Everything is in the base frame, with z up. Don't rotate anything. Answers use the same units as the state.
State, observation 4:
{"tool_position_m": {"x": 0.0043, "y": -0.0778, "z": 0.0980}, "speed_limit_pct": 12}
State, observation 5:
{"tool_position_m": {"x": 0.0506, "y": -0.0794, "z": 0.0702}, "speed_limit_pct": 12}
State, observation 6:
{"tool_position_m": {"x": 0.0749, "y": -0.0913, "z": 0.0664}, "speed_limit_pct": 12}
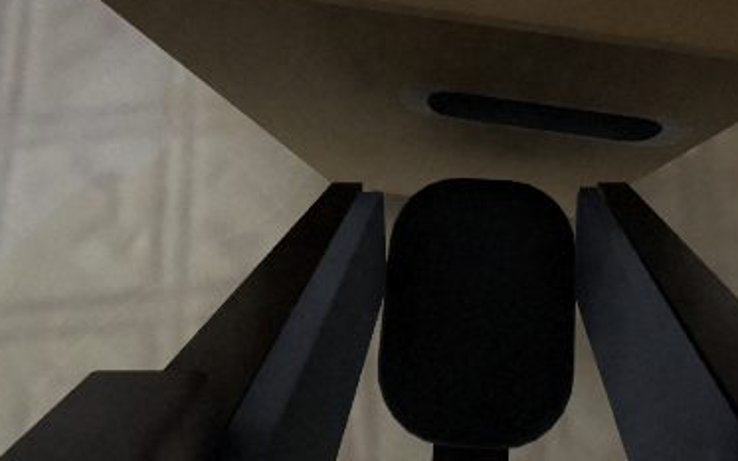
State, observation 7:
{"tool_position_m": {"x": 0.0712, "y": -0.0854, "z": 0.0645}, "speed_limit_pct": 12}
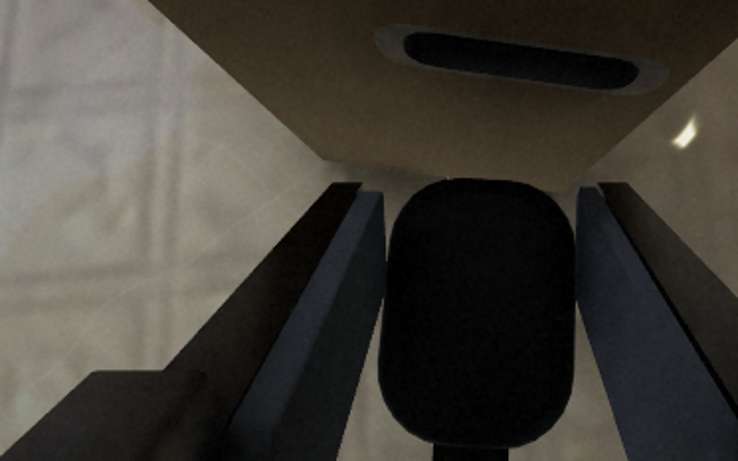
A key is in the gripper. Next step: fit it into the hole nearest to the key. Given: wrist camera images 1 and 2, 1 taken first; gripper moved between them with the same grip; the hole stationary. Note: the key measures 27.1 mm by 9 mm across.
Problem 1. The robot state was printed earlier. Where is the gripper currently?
{"x": 0.0712, "y": -0.0854, "z": 0.0645}

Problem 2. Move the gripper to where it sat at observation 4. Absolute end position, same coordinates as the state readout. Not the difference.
{"x": 0.0043, "y": -0.0778, "z": 0.0980}
